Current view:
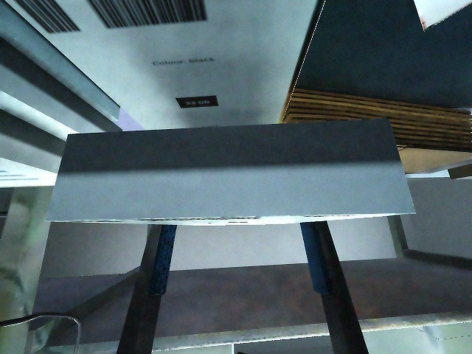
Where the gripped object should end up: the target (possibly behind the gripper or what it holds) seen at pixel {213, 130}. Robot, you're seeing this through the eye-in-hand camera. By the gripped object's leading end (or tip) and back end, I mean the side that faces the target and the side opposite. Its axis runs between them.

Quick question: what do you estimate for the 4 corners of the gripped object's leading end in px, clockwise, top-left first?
(66, 133), (390, 117), (281, 200), (201, 202)

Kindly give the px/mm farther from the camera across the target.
0.8

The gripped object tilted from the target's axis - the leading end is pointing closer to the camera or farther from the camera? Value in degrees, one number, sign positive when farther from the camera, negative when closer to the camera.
1

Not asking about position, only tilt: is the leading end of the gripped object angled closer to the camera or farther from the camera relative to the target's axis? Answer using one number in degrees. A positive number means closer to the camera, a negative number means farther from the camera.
-1

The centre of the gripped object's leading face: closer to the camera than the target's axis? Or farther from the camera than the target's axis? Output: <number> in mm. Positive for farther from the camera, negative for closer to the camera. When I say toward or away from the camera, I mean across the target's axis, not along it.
11.8

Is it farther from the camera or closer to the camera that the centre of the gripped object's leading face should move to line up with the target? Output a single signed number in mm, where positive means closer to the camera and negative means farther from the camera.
11.8

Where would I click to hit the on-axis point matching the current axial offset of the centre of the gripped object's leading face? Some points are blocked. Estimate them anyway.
(214, 183)

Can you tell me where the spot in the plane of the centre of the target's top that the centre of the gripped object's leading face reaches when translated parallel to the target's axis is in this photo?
(234, 138)

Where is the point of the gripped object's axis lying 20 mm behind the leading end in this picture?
(237, 216)

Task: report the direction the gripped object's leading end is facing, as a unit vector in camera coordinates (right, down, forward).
[-0.02, -0.96, 0.27]

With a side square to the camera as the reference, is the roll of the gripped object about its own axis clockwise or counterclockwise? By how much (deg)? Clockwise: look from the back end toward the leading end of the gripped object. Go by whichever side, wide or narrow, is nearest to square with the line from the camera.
Counterclockwise, 3°

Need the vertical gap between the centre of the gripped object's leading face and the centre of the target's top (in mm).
36.2 mm

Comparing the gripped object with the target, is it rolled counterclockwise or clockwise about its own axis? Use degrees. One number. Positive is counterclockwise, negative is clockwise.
0

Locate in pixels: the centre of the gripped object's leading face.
(236, 186)

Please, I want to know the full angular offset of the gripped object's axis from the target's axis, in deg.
2°

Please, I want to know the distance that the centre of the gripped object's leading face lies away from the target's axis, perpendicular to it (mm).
18.6 mm
